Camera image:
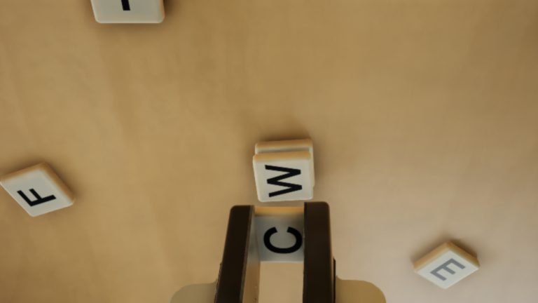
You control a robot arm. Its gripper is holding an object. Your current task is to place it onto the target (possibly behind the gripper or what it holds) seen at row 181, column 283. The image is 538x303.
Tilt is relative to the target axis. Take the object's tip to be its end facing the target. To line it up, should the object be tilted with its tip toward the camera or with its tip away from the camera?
Tilt it 11° with its tip toward the camera.

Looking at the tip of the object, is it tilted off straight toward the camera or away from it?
Away

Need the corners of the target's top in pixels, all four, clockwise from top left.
(251, 160), (311, 157), (313, 200), (258, 203)

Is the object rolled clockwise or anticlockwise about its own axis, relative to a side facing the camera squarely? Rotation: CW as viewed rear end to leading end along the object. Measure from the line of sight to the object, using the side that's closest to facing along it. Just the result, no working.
Anticlockwise

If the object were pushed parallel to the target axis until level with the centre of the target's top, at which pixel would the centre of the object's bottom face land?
(283, 191)

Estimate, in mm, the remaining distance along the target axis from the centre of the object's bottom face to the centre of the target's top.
18 mm

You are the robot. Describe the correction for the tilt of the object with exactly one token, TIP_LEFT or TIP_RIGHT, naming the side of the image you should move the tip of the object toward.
TIP_LEFT

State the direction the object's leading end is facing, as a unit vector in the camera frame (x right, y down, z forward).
[0.07, -0.47, 0.88]

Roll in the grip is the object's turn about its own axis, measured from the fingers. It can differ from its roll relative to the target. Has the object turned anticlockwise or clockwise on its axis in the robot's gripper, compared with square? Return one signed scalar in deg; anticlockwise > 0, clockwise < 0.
-2

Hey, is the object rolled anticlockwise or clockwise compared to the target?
Clockwise

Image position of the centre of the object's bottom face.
(283, 230)

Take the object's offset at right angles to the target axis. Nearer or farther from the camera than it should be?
farther

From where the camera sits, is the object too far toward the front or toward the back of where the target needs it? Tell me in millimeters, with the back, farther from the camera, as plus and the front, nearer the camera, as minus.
+5 mm

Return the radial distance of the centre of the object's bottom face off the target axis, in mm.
5 mm
